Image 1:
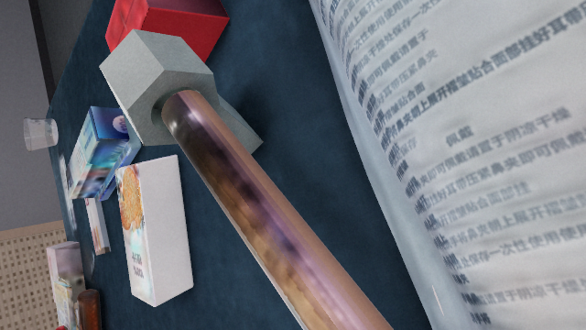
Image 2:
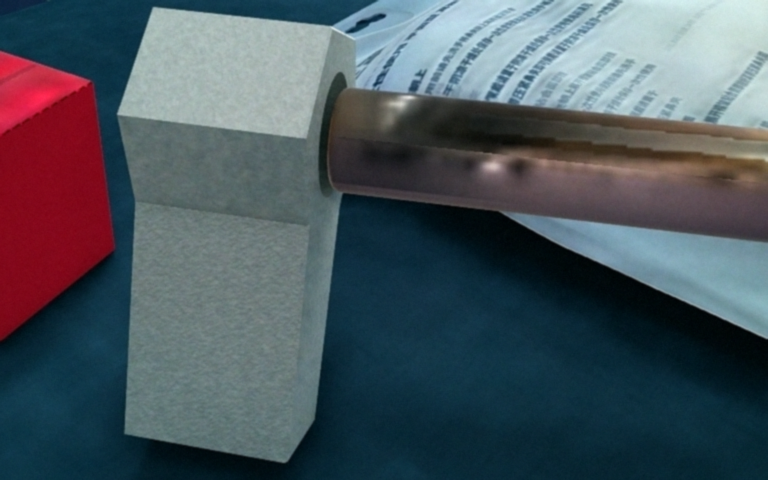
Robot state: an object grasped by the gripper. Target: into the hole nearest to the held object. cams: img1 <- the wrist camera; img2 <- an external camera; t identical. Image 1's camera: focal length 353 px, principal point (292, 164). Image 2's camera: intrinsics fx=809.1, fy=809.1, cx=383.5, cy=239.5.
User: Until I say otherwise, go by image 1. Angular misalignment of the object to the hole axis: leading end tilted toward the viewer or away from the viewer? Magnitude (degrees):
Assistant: Away, 1 degree
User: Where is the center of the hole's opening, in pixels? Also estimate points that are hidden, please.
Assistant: (178, 110)
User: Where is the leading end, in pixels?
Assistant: (183, 108)
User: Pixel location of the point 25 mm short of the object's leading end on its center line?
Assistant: (205, 138)
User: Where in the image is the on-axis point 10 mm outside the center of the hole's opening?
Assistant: (187, 122)
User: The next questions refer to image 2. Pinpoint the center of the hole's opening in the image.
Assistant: (334, 135)
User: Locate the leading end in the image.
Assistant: (337, 139)
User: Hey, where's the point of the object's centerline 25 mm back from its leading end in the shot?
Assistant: (446, 151)
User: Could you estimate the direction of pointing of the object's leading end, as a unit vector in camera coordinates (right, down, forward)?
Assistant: [-0.98, -0.12, 0.13]
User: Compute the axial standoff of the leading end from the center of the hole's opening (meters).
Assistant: 0.0004 m
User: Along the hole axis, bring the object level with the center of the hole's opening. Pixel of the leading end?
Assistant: (336, 139)
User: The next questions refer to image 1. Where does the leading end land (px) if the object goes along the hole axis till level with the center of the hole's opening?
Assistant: (182, 108)
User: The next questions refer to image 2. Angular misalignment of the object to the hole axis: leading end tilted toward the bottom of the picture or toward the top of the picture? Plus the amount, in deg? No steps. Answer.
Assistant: Down, 1 degree
